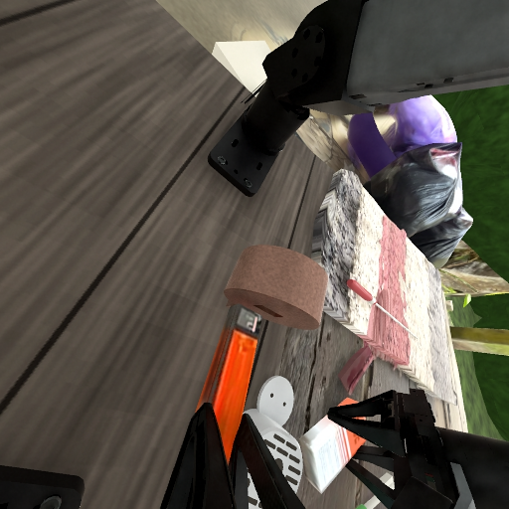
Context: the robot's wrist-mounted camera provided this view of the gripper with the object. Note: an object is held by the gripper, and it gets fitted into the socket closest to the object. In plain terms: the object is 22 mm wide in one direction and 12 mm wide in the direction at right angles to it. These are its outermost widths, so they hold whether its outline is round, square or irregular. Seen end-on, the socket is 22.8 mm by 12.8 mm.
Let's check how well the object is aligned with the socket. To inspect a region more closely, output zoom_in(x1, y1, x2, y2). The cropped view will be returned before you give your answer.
zoom_in(170, 270, 400, 500)
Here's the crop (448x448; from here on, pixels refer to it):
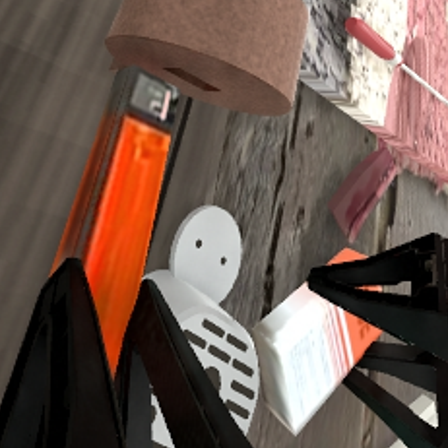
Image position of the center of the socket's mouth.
(192, 79)
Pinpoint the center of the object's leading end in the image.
(148, 80)
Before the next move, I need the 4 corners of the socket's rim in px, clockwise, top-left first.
(161, 67), (179, 67), (223, 92), (203, 90)
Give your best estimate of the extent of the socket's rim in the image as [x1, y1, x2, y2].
[161, 67, 223, 92]
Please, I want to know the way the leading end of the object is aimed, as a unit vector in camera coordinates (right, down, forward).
[0.22, -0.75, 0.63]
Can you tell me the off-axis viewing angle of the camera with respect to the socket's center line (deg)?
78°
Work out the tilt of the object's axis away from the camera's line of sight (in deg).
68°
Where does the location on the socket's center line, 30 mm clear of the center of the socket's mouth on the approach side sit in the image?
(166, 160)
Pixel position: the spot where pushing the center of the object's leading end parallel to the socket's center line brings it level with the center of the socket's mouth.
(155, 62)
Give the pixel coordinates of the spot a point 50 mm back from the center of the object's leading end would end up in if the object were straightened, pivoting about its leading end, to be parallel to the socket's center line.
(91, 231)
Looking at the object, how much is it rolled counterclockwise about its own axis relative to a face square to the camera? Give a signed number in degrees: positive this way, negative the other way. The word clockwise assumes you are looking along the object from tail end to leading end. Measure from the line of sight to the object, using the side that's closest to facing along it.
-31
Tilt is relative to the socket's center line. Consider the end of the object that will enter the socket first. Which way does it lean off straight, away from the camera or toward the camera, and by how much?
Away from the camera, 12°
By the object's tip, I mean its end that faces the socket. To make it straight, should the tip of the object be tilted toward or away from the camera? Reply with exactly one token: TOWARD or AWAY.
TOWARD
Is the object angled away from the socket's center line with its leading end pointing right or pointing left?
left
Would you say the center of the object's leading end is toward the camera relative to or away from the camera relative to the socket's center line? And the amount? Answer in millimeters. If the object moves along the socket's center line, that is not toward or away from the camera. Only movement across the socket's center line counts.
Hard to tell from this view: somewhere between 8.0 mm toward and 7.0 mm away. A closer look or another angle would help.
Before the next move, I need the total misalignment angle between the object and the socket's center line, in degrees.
13°
